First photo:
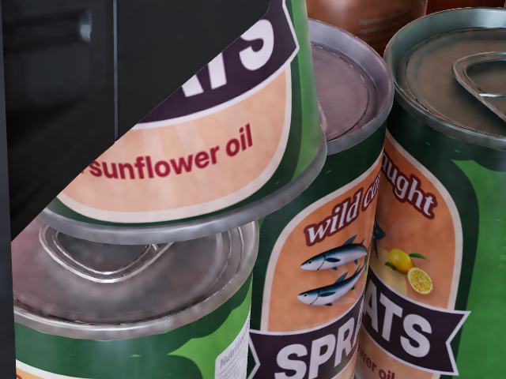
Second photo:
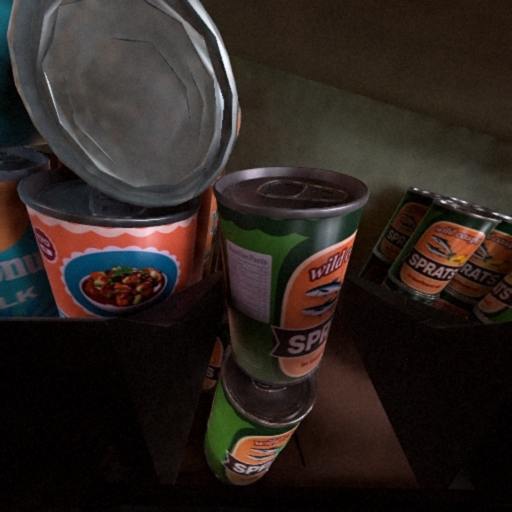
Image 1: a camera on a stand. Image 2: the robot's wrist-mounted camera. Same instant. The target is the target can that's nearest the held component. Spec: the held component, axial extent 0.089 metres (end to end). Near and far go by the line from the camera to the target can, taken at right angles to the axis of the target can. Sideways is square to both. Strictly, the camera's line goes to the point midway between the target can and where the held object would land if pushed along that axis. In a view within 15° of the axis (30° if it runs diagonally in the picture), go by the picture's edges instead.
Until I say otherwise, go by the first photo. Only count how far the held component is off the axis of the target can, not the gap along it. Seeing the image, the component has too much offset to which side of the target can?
The right

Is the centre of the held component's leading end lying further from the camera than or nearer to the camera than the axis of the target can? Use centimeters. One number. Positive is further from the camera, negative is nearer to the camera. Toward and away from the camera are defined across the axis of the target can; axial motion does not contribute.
0.5

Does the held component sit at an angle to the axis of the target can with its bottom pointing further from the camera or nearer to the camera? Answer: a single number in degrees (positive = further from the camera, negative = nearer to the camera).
-9.4

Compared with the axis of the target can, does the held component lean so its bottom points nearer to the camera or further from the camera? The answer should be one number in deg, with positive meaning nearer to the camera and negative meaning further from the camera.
9.4

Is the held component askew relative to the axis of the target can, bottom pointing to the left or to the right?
right

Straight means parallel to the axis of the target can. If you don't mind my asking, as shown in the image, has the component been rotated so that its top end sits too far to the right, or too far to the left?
Its top end sits 9.6° too far to the left.
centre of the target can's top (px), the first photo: (108, 225)
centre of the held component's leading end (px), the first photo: (176, 167)
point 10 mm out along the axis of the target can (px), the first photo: (107, 179)
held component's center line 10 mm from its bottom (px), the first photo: (167, 116)
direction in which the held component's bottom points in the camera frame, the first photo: [0.13, 0.87, 0.47]
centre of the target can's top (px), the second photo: (270, 368)
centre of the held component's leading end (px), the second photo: (276, 338)
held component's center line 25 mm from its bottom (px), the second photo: (278, 308)
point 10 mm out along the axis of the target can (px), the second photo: (275, 356)
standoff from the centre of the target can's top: 0.9 cm
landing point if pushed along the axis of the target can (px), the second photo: (272, 348)
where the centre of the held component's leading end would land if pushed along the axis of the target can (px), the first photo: (175, 207)

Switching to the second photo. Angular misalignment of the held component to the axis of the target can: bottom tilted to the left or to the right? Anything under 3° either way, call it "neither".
right

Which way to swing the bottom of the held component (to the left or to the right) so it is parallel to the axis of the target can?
left
